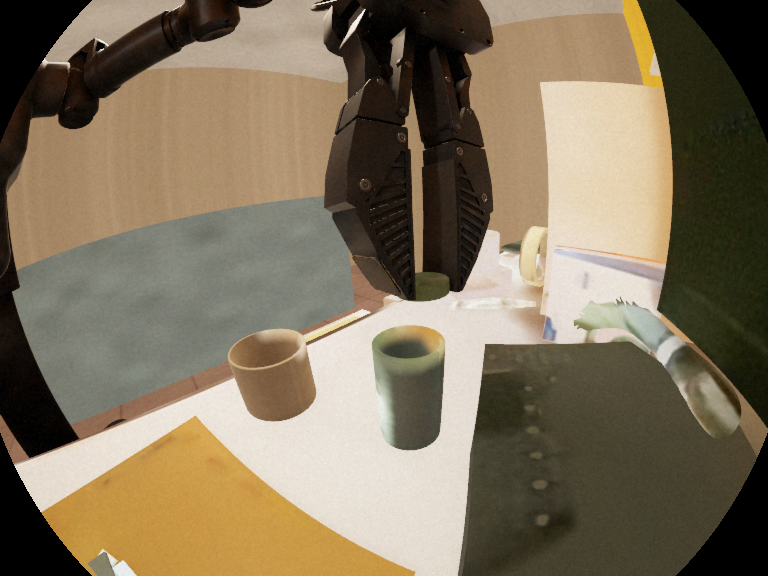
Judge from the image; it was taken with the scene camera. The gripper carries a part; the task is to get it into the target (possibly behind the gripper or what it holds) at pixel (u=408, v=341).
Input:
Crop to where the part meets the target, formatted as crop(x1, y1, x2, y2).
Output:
crop(320, 210, 480, 370)
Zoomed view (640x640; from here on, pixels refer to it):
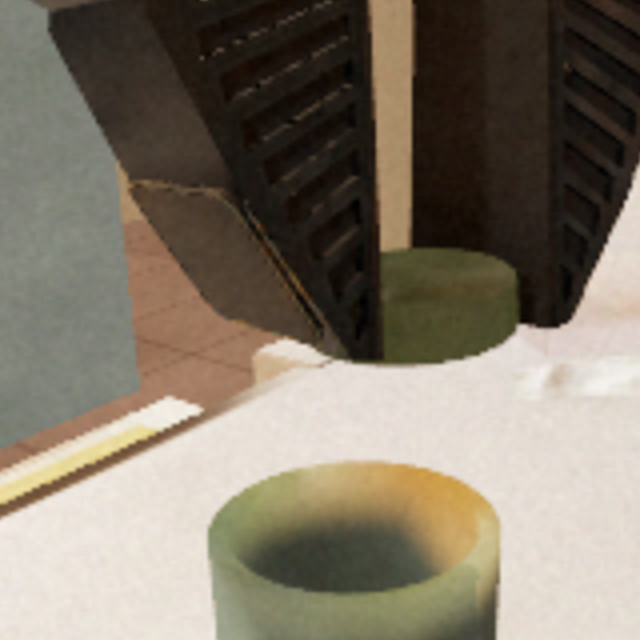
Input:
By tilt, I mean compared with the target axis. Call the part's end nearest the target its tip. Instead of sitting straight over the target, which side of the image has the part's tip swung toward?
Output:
Right
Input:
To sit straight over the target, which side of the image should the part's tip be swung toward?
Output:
Left
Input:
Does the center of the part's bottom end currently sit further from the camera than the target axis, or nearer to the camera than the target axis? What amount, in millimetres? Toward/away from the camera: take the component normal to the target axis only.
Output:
Further, 1.7 mm
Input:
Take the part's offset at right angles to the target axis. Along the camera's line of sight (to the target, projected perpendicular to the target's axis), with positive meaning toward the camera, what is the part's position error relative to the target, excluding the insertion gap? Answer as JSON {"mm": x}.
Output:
{"mm": -1.7}
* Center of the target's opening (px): (353, 524)
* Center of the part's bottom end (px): (411, 330)
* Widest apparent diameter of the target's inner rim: 257 px
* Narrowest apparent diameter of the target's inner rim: 126 px
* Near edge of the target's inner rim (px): (351, 594)
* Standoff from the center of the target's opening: 25.7 mm
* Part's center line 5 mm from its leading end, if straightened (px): (410, 290)
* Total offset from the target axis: 8.0 mm
